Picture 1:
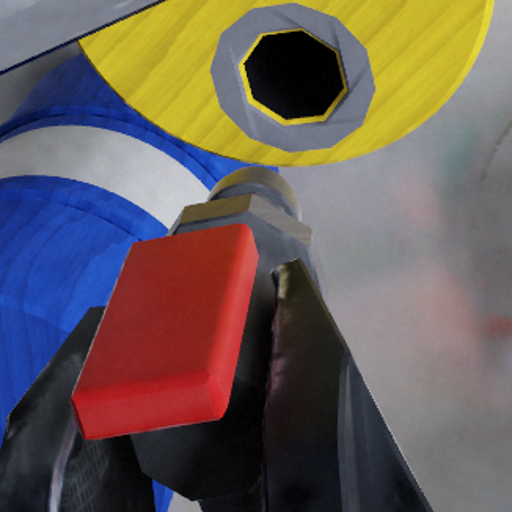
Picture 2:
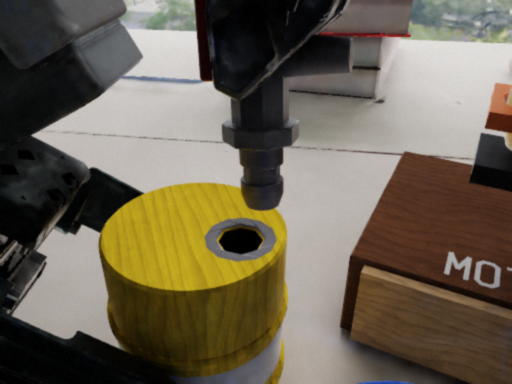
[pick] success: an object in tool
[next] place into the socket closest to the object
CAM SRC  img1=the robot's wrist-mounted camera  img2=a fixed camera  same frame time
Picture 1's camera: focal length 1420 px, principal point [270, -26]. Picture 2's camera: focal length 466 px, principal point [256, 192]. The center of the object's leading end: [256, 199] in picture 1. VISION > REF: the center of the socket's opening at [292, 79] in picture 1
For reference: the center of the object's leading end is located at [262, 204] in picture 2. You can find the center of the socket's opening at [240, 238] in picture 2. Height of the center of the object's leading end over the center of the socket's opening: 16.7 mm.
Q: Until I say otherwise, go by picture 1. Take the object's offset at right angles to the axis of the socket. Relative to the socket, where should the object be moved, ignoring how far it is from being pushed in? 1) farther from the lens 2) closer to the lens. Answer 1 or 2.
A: 2
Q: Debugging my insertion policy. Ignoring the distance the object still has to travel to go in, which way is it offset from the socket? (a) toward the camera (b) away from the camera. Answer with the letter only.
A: b
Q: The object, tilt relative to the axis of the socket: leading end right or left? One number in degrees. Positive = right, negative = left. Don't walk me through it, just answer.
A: -4
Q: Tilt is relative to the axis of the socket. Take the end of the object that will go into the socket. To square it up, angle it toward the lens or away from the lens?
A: Toward the lens
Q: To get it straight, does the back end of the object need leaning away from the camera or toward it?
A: Away from the camera
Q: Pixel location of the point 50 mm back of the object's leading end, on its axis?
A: [202, 435]
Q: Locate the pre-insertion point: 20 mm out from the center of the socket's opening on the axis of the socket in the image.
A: [261, 154]
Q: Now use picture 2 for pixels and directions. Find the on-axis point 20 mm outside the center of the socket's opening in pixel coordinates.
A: [240, 183]
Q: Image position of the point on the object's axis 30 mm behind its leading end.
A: [259, 98]
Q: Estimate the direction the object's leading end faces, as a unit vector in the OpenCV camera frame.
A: [0.03, 0.92, 0.39]
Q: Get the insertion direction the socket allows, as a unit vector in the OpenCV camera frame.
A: [-0.01, 0.85, 0.53]
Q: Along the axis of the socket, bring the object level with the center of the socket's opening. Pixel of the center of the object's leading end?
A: [261, 250]
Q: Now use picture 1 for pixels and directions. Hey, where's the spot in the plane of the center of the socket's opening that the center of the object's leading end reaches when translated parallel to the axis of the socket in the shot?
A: [282, 135]
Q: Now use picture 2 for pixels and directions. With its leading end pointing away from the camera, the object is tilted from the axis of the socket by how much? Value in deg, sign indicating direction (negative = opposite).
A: -9
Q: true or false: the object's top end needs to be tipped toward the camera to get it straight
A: true
